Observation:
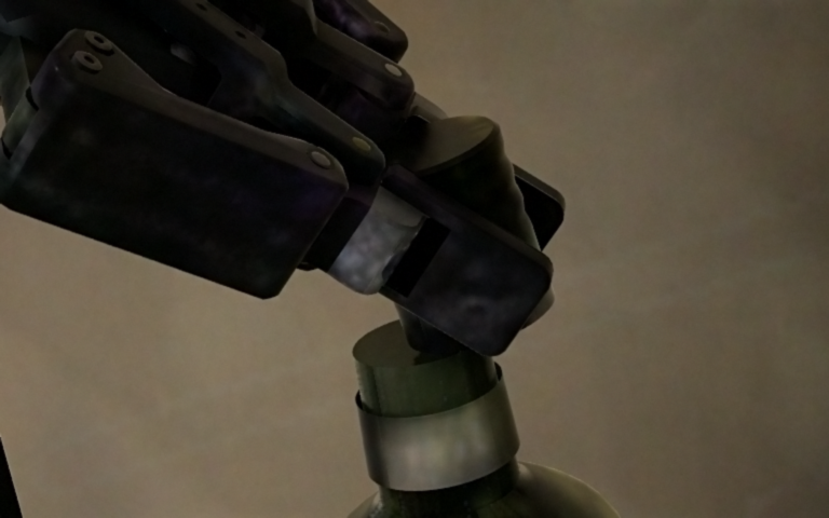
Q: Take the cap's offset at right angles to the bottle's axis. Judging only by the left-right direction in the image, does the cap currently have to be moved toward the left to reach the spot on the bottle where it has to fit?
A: Yes
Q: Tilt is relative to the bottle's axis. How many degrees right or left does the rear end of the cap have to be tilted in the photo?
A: 7° right.
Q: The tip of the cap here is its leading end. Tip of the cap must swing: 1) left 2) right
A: 1
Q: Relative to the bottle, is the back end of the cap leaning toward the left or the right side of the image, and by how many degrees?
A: Toward the left side, 7 degrees
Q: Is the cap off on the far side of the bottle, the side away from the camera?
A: No
